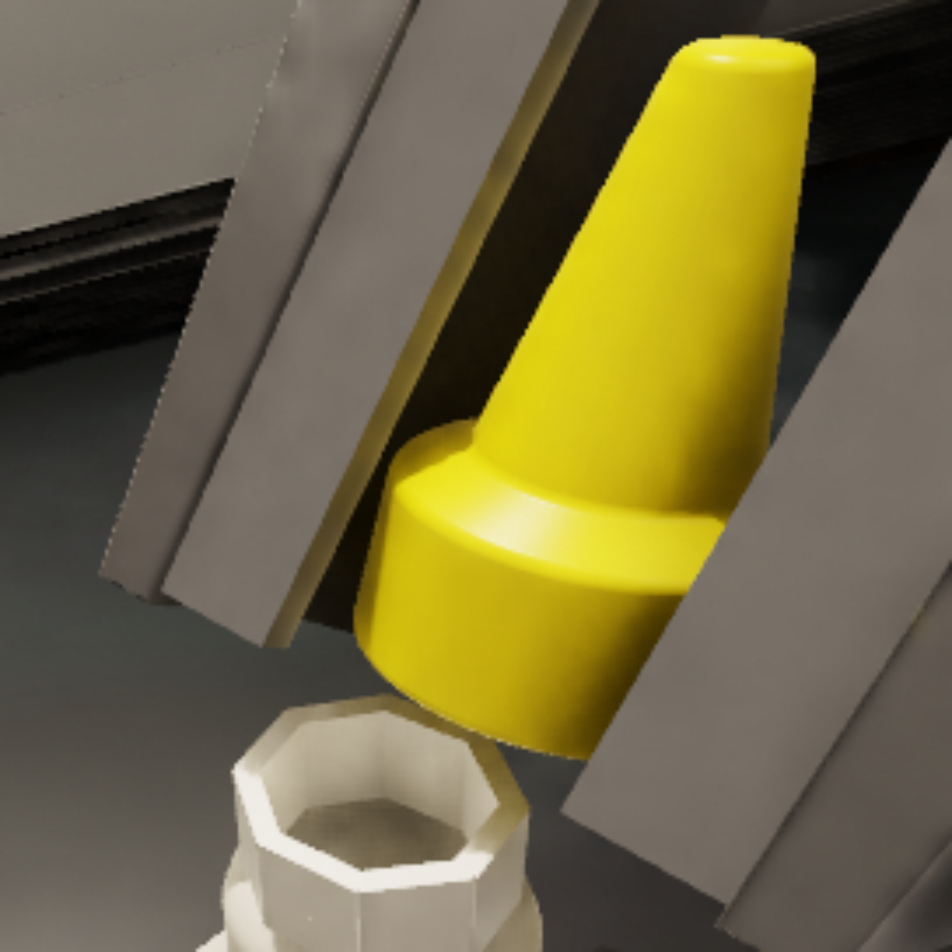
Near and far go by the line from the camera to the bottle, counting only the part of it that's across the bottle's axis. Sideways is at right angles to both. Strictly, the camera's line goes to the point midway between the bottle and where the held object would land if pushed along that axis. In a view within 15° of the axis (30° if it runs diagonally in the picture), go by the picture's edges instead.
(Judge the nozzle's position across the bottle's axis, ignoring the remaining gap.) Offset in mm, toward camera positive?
-7.0 mm
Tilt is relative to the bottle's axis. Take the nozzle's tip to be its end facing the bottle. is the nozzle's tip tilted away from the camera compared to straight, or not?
no
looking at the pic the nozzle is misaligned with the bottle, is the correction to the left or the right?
to the left
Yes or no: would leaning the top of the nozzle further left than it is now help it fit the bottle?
yes
